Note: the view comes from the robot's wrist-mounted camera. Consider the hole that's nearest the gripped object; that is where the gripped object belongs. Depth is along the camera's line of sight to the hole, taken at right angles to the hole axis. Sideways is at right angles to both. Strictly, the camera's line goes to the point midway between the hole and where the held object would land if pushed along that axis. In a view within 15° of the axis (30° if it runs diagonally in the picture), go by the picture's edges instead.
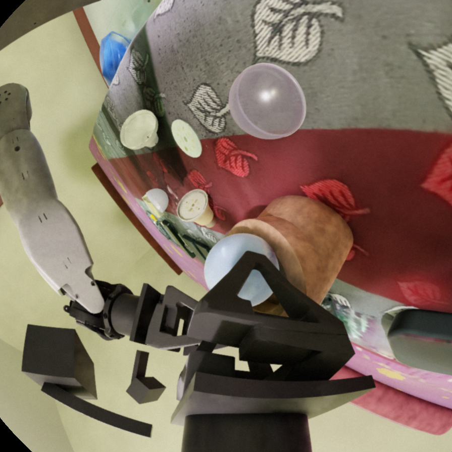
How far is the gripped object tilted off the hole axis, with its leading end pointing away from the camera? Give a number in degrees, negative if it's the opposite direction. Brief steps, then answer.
Leading end at (252,267)
30 mm back along its center line: (224,275)
If it were straight, that would be at (222,276)
The difference has a component of 2.0 px closer to the camera
At about 0.64 px/mm, that's 2.0 / 0.64 = 3.1 mm
Its tail end leans asin(3.1 / 30) = 6° that way, so its leading end points farther from the camera
So: 6
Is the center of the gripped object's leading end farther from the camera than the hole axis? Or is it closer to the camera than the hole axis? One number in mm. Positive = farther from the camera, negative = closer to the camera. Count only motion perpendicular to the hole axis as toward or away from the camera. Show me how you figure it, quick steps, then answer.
Leading end at (252,267), hole at (255,280)
Gap along the axis ≈ 4.6 mm
Pushed straight in, it lands at (256,265)
Its miss has a component of 6.1 px closer to the camera
Scale that way ≈ 0.7 px/mm
Offset = 6.1 / 0.7 = 8.7 mm
So: -8.7
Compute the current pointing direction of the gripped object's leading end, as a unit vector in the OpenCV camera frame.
[0.73, -0.08, 0.68]
